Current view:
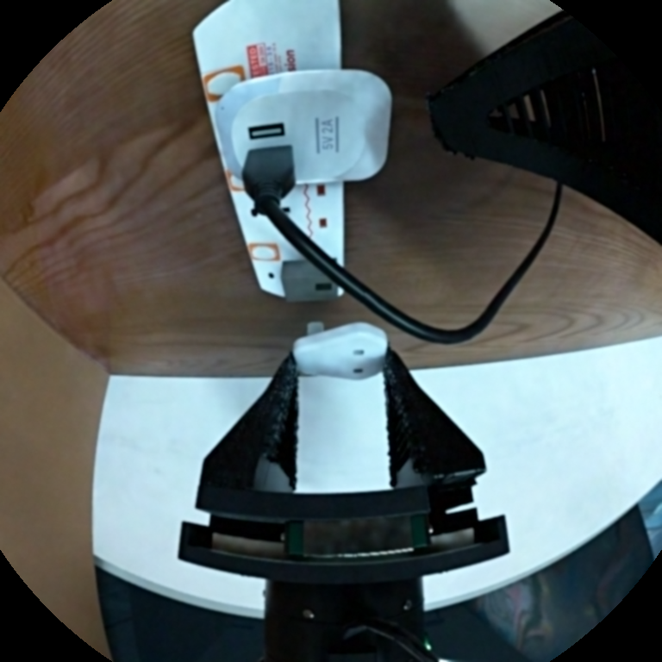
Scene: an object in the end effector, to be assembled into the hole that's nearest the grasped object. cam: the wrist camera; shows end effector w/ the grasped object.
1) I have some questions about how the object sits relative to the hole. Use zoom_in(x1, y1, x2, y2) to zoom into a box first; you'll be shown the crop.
zoom_in(230, 240, 370, 380)
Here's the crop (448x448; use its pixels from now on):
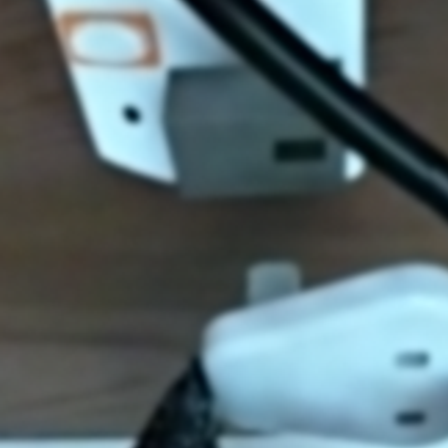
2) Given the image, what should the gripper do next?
Tilt the object's back end 2 degrees to the right and 3 degrees further from the camera, pivoting on its leading end. Twist it 3 degrees clockwise, as seen from its back end. Shift the object 5 mm to the right and 8 mm further from the camera. Then guide it straight in.
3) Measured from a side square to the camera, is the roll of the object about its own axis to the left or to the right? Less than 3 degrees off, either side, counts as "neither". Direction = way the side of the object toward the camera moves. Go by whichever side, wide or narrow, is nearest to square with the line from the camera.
Left
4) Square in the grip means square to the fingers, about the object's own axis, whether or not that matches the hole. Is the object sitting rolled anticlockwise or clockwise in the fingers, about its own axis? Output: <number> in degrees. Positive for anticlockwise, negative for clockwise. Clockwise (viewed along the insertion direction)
2
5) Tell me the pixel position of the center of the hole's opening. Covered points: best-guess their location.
[299, 150]
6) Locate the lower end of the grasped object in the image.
[275, 266]
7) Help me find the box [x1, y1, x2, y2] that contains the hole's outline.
[271, 138, 326, 162]
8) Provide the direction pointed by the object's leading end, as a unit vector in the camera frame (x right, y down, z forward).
[0.00, -0.82, 0.58]
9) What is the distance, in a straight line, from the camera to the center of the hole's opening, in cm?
17.8 cm
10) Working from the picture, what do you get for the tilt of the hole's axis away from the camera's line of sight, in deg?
48 degrees
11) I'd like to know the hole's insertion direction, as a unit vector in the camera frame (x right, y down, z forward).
[-0.03, -0.84, 0.54]
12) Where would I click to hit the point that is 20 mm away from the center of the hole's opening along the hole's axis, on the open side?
[301, 229]
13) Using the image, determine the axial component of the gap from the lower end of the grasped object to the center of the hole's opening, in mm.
34 mm
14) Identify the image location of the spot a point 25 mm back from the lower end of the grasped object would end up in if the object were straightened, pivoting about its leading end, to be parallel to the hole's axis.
[275, 397]
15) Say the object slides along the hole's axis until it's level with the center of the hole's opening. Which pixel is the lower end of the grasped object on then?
[275, 124]
